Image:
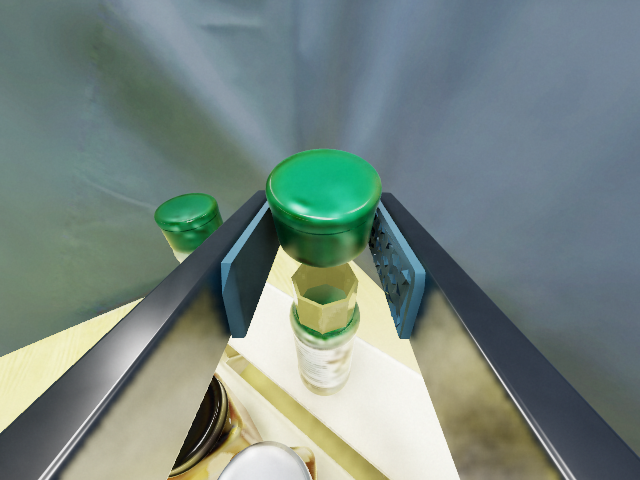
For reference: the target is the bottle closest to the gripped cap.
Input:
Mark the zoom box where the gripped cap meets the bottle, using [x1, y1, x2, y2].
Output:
[200, 100, 460, 360]
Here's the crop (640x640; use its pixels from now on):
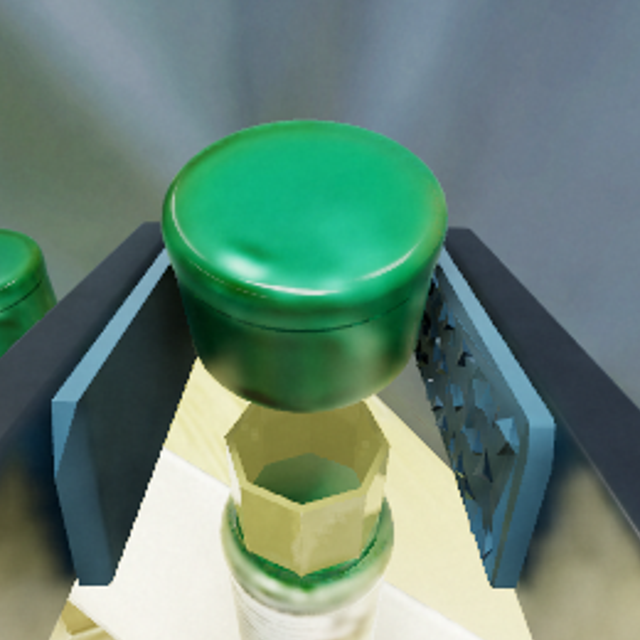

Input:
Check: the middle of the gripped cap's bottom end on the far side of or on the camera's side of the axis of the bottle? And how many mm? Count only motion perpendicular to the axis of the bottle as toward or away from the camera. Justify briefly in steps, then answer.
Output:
Bottom at (304, 317), bottle at (306, 440)
Gap along the axis ≈ 24.4 mm
Pushed straight on, it lands at (305, 424)
Its miss has a component of 16.5 px away from the camera
Scale that way ≈ 4.35 px/mm
Offset = 16.5 / 4.35 = 3.8 mm
Answer: far side, 3.8 mm

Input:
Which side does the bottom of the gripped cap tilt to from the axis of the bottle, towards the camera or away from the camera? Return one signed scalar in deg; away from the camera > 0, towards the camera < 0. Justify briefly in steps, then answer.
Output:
Bottom at (304, 317)
20 mm back along its center line: (303, 213)
If it were straight, that would be at (303, 197)
The difference has a component of 14.0 px towards the camera
At about 3.76 px/mm, that's 14.0 / 3.76 = 3.7 mm
Its tail end leans asin(3.7 / 20) = 11° that way, so its bottom points away from the camera
Answer: 11

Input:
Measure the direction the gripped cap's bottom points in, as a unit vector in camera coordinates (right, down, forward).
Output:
[0.02, 0.62, 0.79]
